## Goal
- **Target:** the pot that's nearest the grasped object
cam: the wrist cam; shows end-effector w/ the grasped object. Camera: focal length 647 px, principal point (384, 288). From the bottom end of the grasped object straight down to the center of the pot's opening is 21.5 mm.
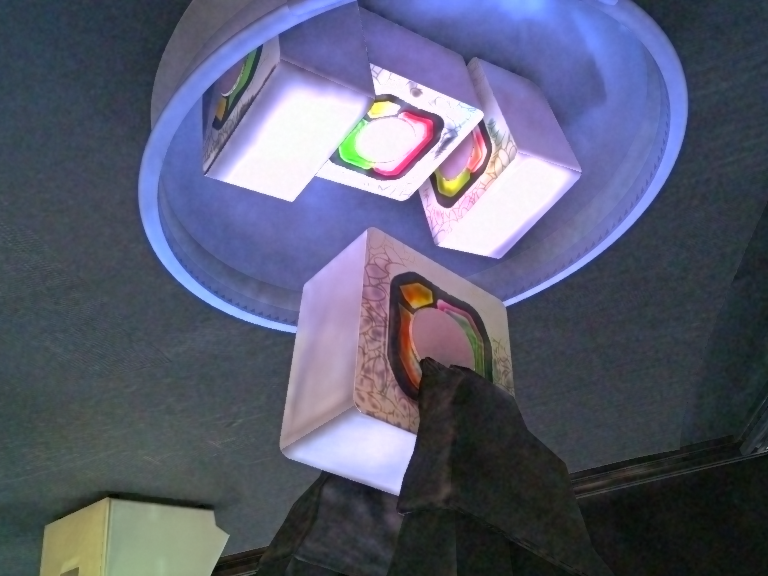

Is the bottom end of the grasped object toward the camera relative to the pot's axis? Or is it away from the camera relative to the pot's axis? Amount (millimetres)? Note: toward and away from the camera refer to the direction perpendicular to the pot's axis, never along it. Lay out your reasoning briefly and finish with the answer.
Leading end at (406, 291), pot at (417, 211)
Gap along the axis ≈ 21.5 mm
Pushed straight in, it lands at (389, 211)
Its miss has a component of 5.9 px toward the camera
Scale that way ≈ 2.69 px/mm
Offset = 5.9 / 2.69 = 2.2 mm
So: 2.2 mm toward
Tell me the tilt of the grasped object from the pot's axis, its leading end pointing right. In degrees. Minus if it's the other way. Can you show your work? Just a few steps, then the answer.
Leading end at (406, 291)
30 mm back along its center line: (403, 420)
If it were straight, that would be at (435, 426)
The difference has a component of 29.3 px left
At about 5.44 px/mm, that's 29.3 / 5.44 = 5.4 mm
Its rear end leans asin(5.4 / 30) = 10° that way, so its leading end points right
So: 10
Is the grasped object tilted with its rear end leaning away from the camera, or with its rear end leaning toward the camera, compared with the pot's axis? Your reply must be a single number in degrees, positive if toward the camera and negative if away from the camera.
9
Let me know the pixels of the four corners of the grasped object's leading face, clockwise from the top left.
(304, 279), (368, 222), (505, 302), (436, 345)
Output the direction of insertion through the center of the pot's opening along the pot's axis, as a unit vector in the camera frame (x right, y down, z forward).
[-0.16, -0.84, 0.52]
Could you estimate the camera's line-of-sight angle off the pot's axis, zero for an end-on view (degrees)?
52
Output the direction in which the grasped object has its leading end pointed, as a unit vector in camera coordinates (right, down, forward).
[0.04, -0.78, 0.63]
